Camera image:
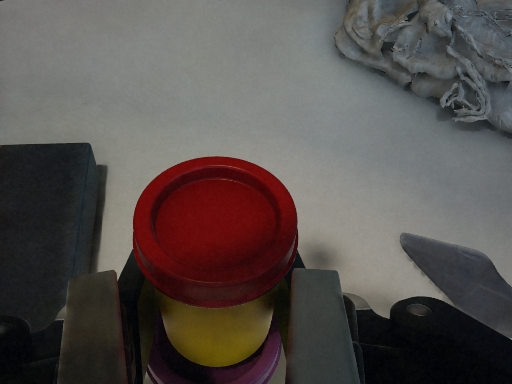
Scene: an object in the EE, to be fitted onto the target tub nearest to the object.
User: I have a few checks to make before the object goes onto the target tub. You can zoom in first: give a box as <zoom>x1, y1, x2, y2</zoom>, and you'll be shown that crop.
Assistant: <zoom>50, 84, 350, 384</zoom>
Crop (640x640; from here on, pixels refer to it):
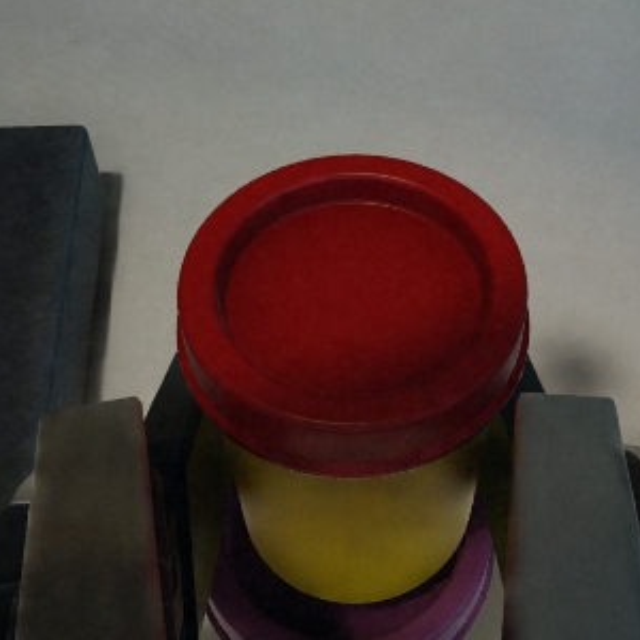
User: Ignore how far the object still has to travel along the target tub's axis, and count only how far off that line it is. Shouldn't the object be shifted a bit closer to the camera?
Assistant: Yes
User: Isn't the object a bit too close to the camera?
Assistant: No
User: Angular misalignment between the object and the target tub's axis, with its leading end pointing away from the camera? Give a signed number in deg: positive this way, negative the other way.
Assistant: 1
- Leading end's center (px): (358, 495)
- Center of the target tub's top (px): (345, 518)
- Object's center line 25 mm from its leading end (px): (356, 414)
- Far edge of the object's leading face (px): (354, 398)
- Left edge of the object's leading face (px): (244, 501)
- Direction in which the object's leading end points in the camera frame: [-0.05, 0.65, 0.76]
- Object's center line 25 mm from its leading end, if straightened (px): (356, 411)
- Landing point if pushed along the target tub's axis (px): (358, 499)
